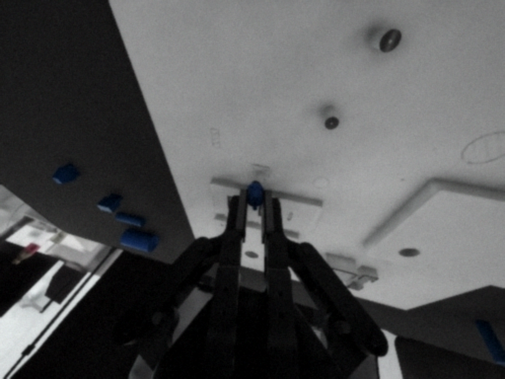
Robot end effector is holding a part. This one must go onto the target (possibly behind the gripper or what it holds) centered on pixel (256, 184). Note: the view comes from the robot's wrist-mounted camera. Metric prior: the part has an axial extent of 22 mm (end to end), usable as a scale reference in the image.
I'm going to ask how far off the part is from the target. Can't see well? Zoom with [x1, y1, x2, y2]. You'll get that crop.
[210, 150, 310, 250]
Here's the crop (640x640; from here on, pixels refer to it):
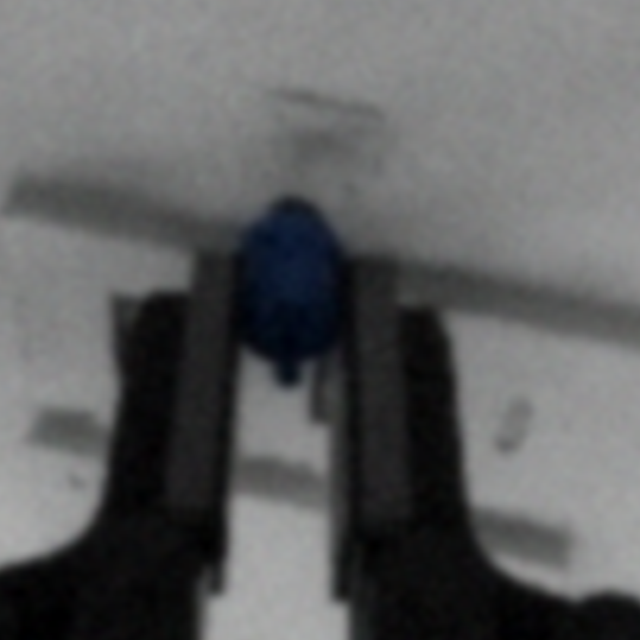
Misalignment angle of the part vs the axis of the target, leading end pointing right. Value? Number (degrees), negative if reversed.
-12
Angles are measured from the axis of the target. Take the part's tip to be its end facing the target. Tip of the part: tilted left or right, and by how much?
Left by 12°
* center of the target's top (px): (295, 222)
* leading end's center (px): (290, 246)
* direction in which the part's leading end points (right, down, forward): [0.04, -0.76, 0.65]
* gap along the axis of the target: 5 mm
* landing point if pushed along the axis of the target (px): (297, 224)
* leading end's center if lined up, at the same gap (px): (288, 244)
